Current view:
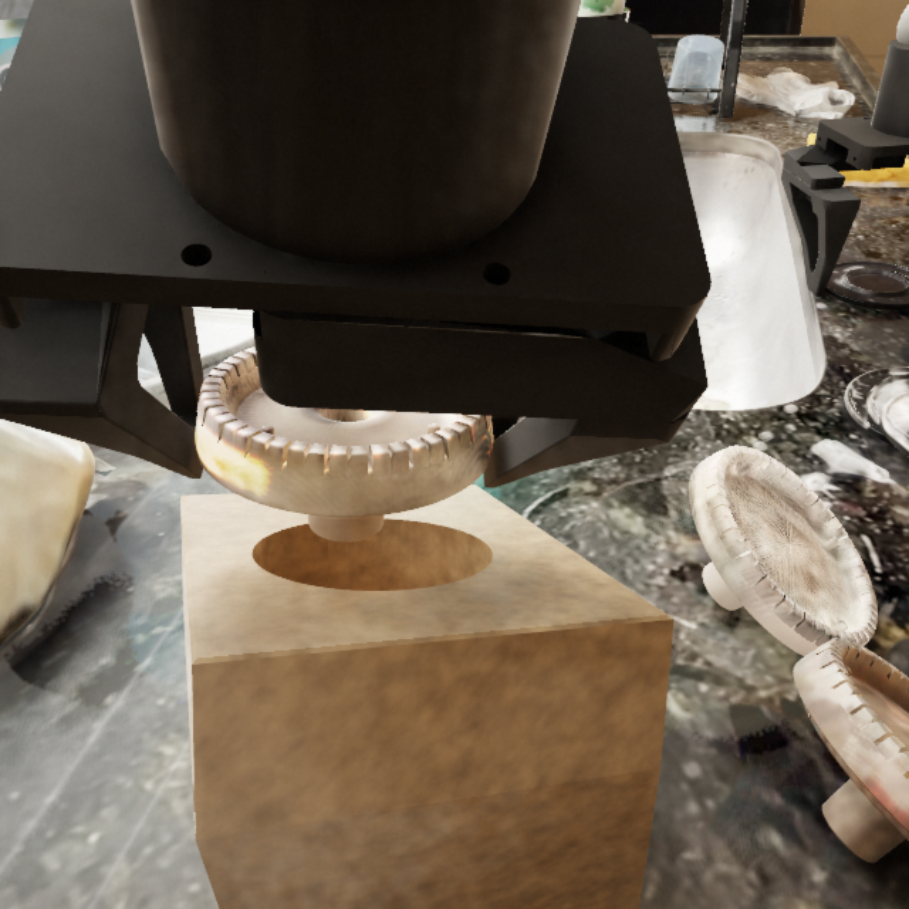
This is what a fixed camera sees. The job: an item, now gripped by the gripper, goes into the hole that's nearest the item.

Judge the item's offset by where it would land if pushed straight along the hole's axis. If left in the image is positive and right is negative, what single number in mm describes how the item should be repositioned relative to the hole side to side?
-7 mm
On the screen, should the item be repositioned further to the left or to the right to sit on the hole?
It should be repositioned further to the right.
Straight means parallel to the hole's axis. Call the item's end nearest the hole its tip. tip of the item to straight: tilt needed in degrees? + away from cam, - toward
-18°
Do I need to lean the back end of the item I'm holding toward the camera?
No.
